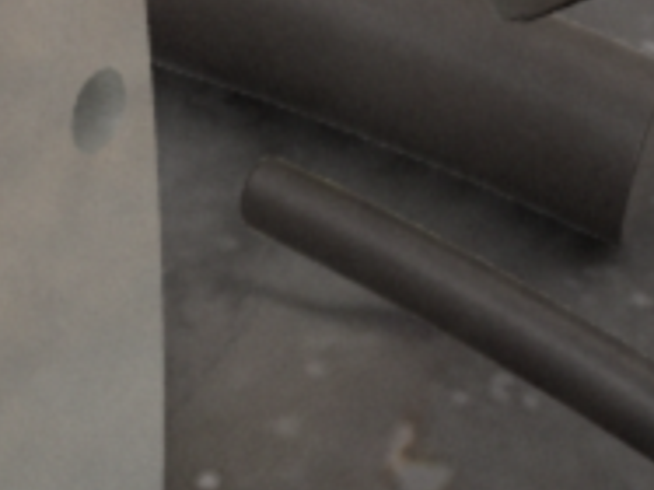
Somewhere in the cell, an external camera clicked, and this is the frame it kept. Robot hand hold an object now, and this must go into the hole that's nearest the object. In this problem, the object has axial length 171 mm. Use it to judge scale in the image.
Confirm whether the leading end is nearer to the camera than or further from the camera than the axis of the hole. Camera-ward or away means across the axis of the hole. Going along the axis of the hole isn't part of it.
Further
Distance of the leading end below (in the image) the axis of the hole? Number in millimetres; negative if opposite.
0.8
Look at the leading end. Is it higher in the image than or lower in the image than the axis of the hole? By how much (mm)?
Lower, 0.8 mm
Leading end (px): [255, 188]
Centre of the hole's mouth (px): [99, 111]
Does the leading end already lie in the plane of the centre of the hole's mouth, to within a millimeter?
No
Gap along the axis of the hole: 11.5 mm
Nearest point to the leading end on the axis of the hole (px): [250, 172]
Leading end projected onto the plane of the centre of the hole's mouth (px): [106, 127]
